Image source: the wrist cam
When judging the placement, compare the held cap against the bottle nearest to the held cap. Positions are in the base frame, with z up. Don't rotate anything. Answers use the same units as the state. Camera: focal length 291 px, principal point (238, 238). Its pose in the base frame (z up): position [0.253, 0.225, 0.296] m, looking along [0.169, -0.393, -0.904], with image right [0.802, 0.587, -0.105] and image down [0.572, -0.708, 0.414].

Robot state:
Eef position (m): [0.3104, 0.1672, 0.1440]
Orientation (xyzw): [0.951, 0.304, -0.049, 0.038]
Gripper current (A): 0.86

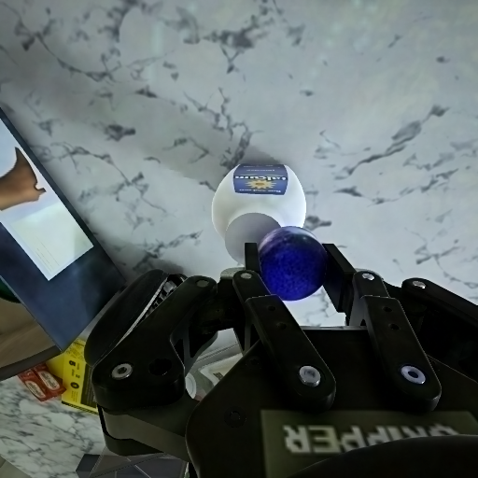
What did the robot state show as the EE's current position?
[0.3104, 0.1672, 0.1440]
